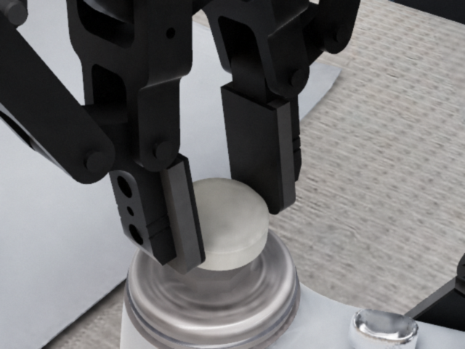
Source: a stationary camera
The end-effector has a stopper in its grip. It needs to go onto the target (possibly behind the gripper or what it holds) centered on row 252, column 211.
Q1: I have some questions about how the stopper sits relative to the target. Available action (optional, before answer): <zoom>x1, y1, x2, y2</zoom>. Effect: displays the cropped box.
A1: <zoom>140, 180, 280, 320</zoom>
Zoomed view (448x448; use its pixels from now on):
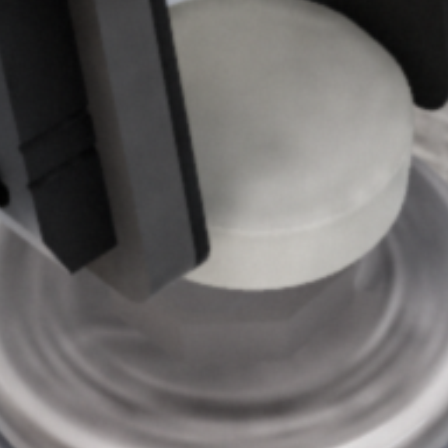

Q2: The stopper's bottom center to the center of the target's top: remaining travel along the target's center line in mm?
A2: 7.2 mm

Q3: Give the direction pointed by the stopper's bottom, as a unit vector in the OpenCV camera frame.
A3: [-0.05, 0.71, 0.70]

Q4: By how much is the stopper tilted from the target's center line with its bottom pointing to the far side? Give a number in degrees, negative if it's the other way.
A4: 4

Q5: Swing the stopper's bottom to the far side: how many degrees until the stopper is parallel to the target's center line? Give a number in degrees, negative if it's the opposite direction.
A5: -4

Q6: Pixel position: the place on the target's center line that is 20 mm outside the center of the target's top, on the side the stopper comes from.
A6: (227, 78)

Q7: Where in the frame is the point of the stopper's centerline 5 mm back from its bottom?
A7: (250, 127)

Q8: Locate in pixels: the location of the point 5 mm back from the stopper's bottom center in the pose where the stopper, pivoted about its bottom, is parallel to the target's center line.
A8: (247, 124)

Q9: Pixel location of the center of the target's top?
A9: (230, 230)

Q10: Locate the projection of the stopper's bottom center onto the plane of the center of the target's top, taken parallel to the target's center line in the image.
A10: (248, 215)

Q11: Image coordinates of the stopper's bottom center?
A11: (248, 162)

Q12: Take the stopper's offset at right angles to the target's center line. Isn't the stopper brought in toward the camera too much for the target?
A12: No

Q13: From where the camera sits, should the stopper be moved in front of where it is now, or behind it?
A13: in front
